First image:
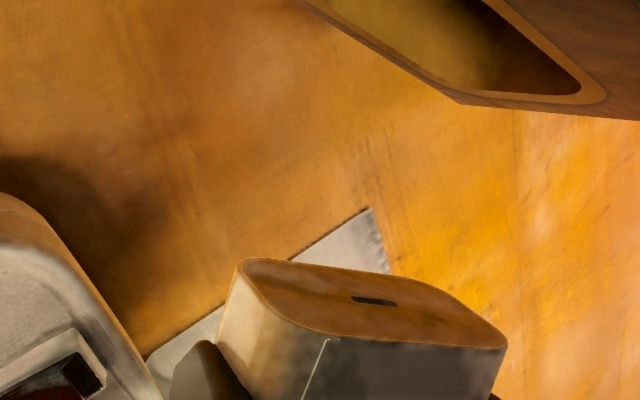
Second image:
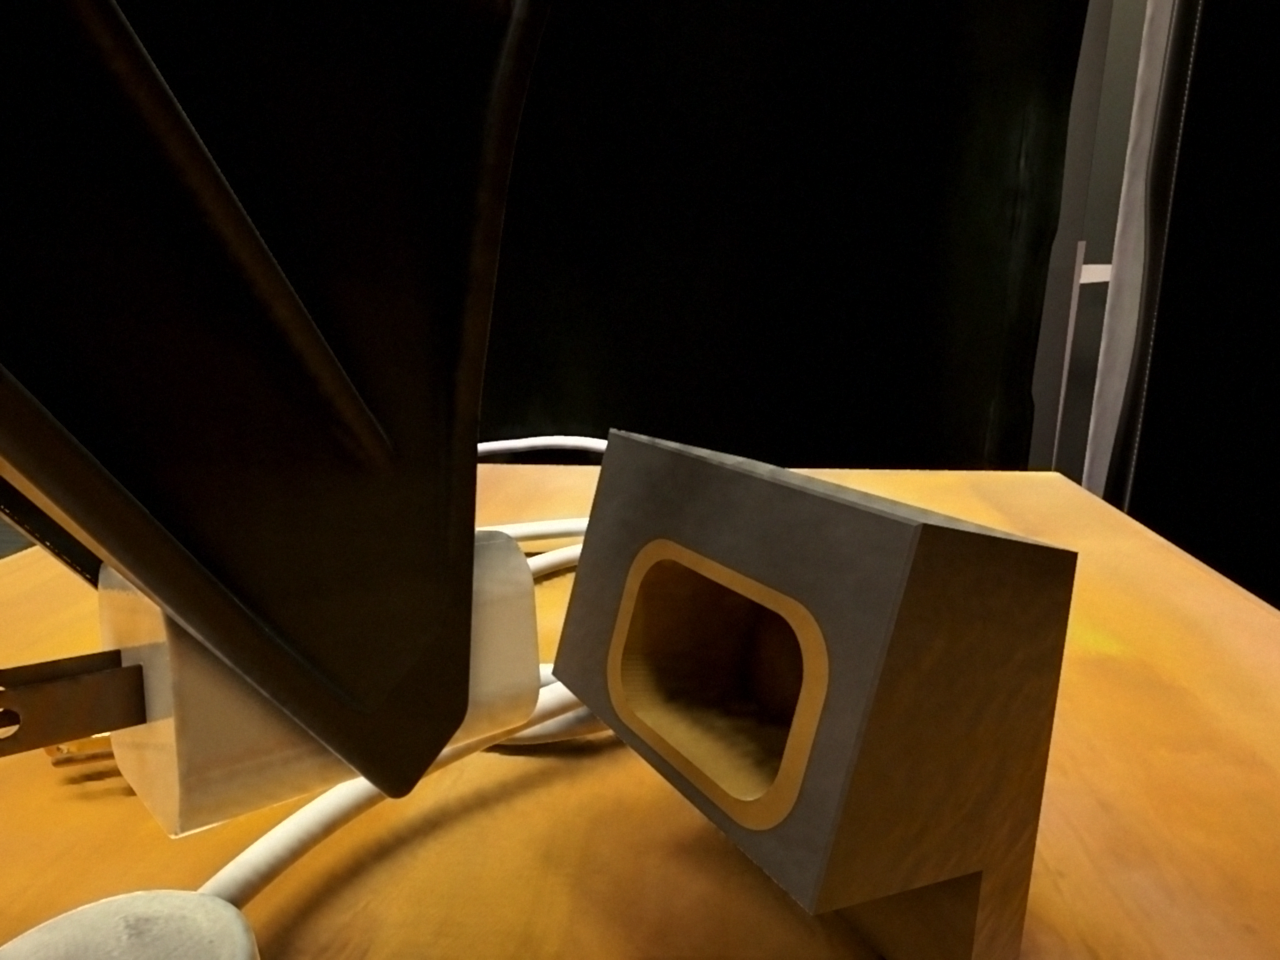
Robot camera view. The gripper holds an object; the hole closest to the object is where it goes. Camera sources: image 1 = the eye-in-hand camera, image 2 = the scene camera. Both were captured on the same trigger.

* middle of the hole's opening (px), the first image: [454, 45]
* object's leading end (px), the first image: [374, 301]
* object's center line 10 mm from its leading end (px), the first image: [355, 358]
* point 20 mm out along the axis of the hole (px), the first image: [419, 158]
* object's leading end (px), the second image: [457, 617]
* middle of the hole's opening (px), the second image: [699, 668]
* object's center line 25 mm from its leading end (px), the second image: [284, 652]
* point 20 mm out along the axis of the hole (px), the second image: [605, 667]
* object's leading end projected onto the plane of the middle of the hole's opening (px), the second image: [685, 627]
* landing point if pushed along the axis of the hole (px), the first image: [458, 29]
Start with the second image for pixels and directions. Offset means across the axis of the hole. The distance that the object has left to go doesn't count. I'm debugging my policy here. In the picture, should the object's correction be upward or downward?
Downward
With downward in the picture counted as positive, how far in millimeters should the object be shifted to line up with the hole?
+7 mm
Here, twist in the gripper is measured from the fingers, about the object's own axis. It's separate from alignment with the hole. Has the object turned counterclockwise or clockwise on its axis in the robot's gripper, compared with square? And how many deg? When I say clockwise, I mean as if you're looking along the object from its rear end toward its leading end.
0°
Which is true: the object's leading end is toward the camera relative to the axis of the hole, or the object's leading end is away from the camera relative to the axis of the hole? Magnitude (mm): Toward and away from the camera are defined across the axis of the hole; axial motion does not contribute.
4 mm away
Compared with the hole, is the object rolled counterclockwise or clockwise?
counterclockwise
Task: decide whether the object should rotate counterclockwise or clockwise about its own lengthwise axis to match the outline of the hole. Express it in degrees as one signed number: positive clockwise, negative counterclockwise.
14
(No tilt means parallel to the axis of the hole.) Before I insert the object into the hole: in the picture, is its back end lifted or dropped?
Dropped
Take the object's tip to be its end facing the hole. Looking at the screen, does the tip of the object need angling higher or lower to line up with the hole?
Lower
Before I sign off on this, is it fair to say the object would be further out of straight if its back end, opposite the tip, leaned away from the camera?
No
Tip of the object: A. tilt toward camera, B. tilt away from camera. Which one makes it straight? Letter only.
A
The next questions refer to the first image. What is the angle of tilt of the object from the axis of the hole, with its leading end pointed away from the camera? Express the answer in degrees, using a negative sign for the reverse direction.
-14
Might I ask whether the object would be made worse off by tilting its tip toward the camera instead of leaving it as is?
Yes
